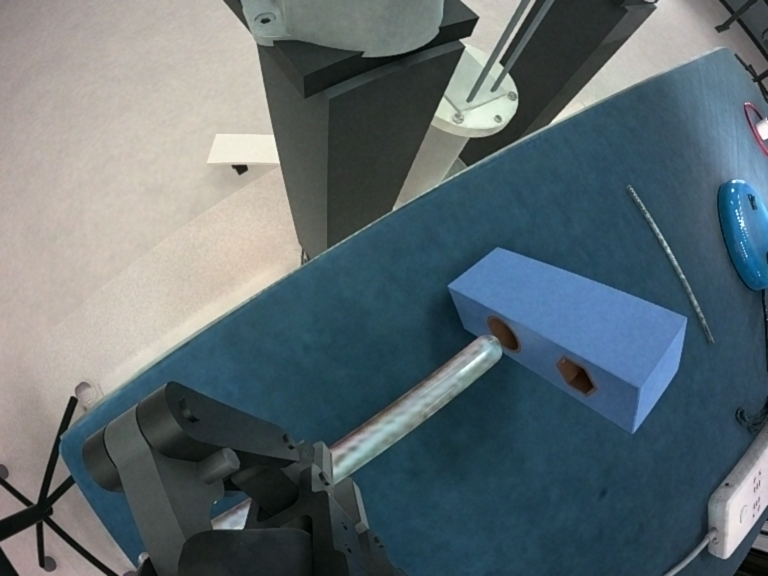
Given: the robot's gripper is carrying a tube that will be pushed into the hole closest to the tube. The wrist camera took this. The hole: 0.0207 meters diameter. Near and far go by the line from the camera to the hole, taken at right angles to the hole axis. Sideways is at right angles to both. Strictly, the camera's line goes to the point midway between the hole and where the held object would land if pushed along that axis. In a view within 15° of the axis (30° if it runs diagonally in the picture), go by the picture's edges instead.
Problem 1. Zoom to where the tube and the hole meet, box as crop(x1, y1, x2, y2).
crop(390, 270, 560, 440)
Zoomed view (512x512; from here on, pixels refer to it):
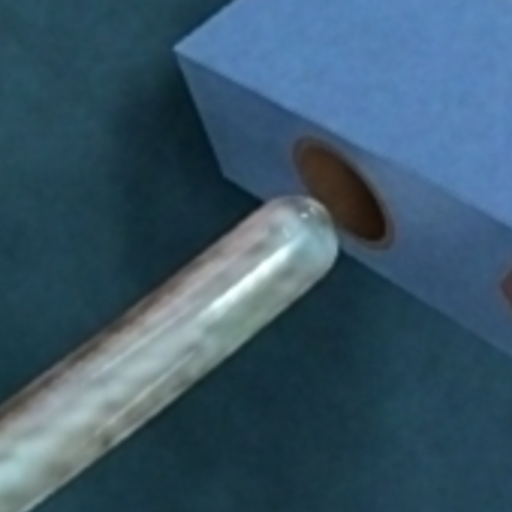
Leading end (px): [323, 214]
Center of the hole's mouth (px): [342, 194]
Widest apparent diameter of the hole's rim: 120 px
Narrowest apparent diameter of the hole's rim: 48 px
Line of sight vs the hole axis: 67°
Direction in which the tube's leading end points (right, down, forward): [0.80, -0.52, 0.29]
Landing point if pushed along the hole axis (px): [349, 192]
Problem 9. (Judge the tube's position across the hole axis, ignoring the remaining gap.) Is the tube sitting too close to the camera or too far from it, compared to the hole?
Too close
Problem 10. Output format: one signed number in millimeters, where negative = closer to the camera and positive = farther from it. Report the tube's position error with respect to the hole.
-3.0
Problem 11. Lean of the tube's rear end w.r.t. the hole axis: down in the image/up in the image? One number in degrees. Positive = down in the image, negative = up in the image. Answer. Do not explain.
-1
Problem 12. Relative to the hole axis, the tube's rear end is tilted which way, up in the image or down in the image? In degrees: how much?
Up, 1°
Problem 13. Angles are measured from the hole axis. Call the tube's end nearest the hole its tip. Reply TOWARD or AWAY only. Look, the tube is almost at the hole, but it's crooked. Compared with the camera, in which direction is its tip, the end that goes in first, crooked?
AWAY
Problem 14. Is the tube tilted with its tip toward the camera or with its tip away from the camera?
It's tilted 5° with its tip away from the camera.
